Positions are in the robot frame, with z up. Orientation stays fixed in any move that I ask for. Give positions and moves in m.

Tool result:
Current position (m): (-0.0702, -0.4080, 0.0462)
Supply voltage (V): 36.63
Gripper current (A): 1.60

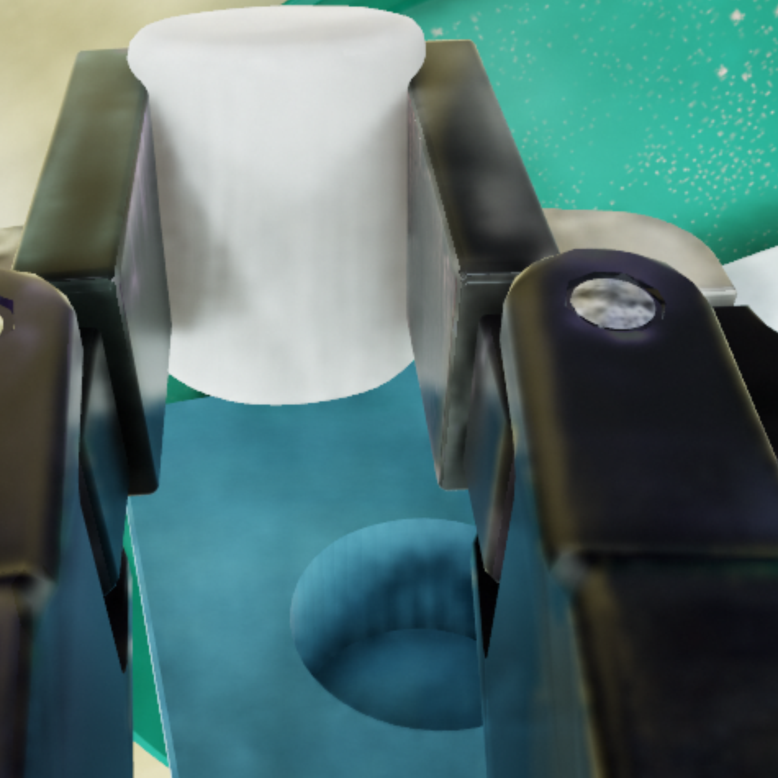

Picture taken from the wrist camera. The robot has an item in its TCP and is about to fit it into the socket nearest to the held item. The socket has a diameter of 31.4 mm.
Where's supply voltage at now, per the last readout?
36.63 V

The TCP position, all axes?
(-0.0702, -0.4080, 0.0462)
